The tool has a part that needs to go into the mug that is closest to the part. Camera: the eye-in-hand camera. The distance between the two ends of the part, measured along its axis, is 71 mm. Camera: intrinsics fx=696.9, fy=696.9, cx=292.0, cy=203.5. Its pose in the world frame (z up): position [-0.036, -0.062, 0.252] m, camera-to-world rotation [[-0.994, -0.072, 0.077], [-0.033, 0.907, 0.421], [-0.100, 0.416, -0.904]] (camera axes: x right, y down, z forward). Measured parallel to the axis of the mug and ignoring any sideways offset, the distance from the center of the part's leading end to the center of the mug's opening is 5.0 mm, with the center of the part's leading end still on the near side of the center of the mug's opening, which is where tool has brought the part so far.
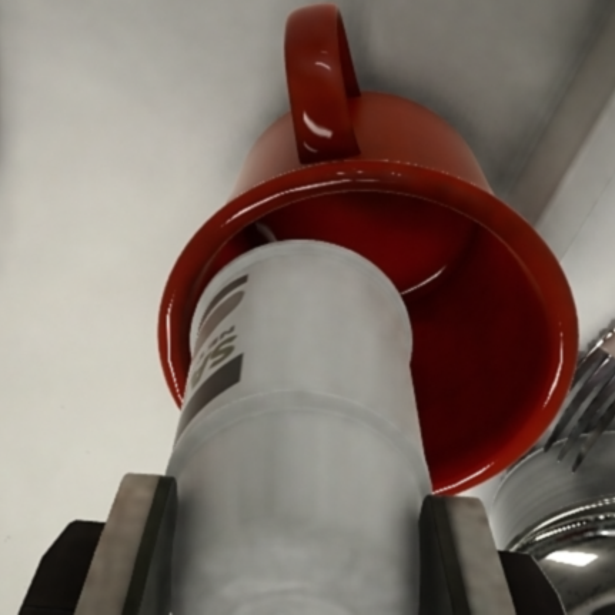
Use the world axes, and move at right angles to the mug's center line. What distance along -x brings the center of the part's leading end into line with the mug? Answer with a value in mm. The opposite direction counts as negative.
+13.6

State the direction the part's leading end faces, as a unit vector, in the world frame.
[0.07, 0.11, -0.99]

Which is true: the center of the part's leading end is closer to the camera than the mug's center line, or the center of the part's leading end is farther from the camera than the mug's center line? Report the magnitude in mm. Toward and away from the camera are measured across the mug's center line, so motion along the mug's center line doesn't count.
Closer, 7.7 mm

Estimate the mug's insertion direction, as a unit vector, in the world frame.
[0.00, 0.00, -1.00]

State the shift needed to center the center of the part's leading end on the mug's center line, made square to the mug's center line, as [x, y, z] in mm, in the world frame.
[-13.6, 7.8, 0.0]

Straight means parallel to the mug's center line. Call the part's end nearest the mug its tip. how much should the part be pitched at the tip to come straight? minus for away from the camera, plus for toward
+7°

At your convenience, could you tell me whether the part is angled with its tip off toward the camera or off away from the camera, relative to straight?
Away
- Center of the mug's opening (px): (363, 361)
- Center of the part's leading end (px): (300, 340)
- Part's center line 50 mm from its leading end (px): (296, 518)
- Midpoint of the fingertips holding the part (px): (296, 532)
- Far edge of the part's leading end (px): (296, 432)
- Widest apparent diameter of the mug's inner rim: 376 px
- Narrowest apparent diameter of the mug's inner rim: 304 px
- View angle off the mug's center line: 37 deg
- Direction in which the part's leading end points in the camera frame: [0.02, -0.31, 0.95]
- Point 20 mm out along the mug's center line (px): (362, 426)
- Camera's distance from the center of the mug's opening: 15.7 cm
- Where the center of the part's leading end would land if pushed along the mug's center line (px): (303, 326)
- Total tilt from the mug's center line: 8 deg
